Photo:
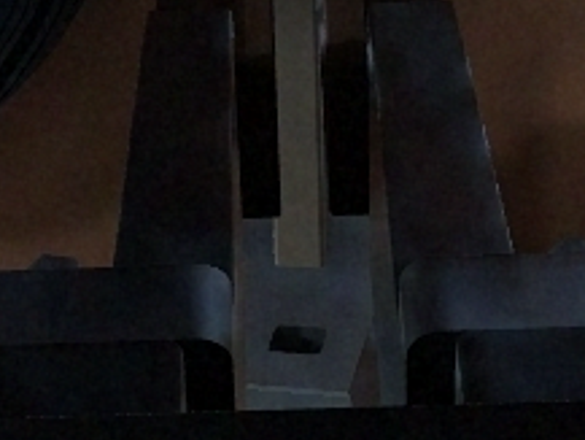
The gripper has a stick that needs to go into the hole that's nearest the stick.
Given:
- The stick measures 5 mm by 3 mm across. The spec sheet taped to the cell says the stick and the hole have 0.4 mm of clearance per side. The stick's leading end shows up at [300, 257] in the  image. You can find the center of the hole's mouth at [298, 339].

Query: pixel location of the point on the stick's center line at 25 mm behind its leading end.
[294, 46]

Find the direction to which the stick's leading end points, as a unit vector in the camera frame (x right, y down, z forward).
[0.04, 0.89, 0.46]

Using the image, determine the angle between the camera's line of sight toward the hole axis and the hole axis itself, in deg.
46°

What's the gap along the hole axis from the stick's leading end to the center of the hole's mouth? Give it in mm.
9 mm

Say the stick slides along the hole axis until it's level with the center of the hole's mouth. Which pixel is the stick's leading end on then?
[317, 321]

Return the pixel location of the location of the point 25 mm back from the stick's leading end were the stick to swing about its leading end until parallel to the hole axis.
[251, 64]

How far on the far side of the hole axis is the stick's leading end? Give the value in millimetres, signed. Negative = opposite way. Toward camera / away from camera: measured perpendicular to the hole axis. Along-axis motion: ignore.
2

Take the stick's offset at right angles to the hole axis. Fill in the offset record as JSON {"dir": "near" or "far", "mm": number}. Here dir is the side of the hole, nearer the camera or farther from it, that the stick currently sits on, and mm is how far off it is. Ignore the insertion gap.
{"dir": "far", "mm": 2}

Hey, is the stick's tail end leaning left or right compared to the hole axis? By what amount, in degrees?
right, 10°

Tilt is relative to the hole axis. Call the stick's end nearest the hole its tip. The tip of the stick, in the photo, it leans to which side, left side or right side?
left

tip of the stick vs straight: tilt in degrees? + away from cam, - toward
-4°
